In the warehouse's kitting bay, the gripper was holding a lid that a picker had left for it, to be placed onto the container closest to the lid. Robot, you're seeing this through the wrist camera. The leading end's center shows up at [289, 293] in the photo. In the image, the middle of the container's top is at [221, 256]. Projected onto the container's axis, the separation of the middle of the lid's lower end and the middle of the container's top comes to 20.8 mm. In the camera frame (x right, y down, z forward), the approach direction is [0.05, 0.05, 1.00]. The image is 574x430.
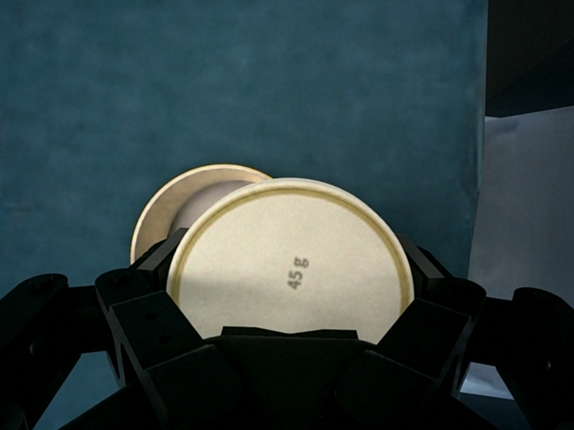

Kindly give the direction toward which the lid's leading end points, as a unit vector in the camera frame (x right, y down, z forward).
[0.01, -0.20, 0.98]

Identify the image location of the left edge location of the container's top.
[129, 256]

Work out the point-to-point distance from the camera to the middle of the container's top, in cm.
15.2 cm

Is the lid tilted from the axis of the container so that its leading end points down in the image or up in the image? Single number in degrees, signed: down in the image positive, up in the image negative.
-14

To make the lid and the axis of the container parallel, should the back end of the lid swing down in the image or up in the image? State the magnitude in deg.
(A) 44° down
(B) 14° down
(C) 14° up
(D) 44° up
C

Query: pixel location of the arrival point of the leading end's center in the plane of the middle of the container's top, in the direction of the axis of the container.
[291, 284]

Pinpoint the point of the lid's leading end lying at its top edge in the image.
[289, 177]

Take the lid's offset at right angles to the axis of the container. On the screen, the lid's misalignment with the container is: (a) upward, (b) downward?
(b) downward

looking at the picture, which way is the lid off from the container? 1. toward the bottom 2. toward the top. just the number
1
